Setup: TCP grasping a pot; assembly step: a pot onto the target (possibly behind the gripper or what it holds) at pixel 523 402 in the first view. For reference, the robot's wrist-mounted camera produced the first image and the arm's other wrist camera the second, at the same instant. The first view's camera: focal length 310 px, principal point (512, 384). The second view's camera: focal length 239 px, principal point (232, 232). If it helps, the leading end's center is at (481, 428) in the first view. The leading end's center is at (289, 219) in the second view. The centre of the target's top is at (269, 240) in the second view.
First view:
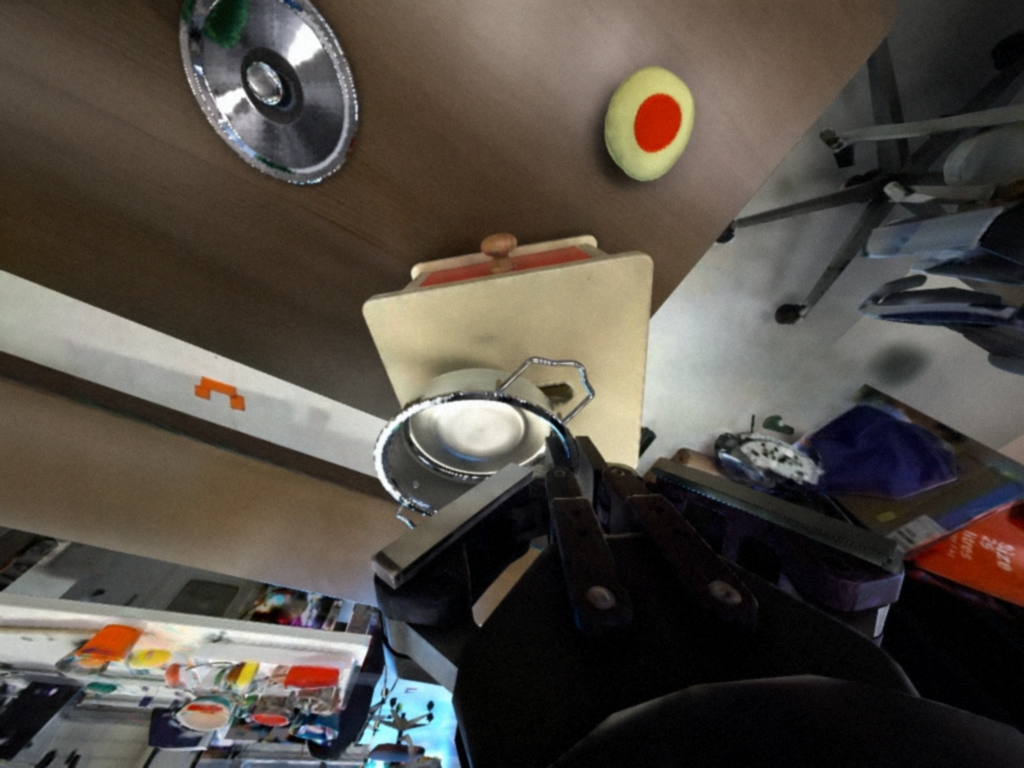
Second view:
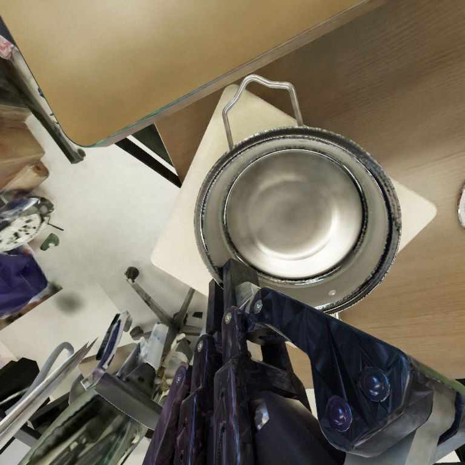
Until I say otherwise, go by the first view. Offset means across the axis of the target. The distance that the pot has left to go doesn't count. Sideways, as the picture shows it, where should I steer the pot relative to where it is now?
Further right
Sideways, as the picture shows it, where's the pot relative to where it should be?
Too far left
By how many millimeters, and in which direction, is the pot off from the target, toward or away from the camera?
4.6 mm away from the camera
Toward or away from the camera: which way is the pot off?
Away from the camera
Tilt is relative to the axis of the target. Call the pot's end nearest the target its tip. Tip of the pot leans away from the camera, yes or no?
No
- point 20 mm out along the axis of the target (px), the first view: (525, 423)
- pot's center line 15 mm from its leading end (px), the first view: (479, 449)
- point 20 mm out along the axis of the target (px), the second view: (267, 252)
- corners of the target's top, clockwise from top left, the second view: (228, 78), (444, 208), (298, 351), (147, 262)
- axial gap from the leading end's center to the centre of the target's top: 18.4 mm
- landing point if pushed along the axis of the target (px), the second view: (288, 211)
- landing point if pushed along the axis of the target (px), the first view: (482, 409)
